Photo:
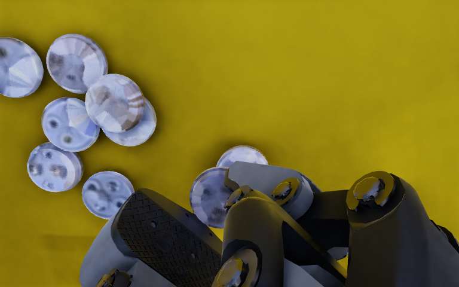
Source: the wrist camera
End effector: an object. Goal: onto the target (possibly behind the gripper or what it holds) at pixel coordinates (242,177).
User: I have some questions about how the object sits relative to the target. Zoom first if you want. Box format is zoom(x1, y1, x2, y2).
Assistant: zoom(130, 127, 290, 287)
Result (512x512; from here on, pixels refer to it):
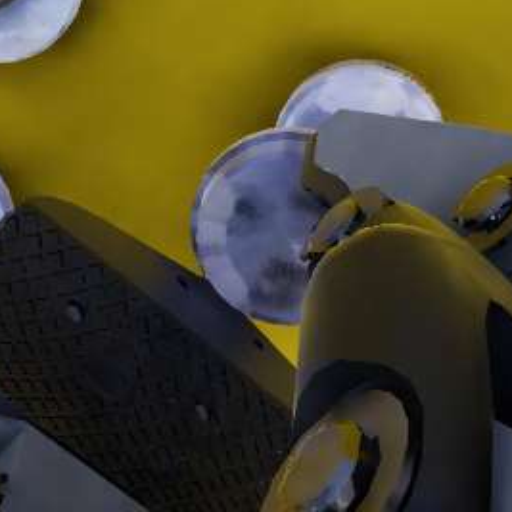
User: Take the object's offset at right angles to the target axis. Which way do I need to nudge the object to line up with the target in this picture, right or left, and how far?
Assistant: Right, 9.5 mm
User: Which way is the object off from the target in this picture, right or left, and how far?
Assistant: Left, 9.5 mm
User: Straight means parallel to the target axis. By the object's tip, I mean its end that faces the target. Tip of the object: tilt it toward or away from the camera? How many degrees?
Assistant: Toward, 8°
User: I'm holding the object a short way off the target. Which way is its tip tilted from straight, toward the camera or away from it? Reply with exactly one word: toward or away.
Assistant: away
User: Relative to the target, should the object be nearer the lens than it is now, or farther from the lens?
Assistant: Nearer
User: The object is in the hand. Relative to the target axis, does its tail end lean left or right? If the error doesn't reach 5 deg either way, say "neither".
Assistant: neither
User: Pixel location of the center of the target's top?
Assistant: x=361, y=162
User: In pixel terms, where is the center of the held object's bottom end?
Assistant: x=292, y=221
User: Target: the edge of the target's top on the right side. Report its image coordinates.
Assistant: x=442, y=161
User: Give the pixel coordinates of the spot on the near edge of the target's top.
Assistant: x=361, y=87
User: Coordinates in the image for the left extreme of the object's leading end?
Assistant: x=194, y=220
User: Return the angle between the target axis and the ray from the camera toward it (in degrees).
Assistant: 25 deg
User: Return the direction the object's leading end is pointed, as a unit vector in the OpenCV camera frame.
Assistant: [0.07, -0.19, 0.98]
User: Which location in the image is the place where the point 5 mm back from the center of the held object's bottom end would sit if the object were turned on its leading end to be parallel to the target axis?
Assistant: x=291, y=240
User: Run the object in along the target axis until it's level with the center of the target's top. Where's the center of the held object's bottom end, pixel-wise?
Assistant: x=295, y=168
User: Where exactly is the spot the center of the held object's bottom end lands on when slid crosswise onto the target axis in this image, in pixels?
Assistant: x=366, y=215
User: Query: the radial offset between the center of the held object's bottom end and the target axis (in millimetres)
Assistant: 9.5 mm
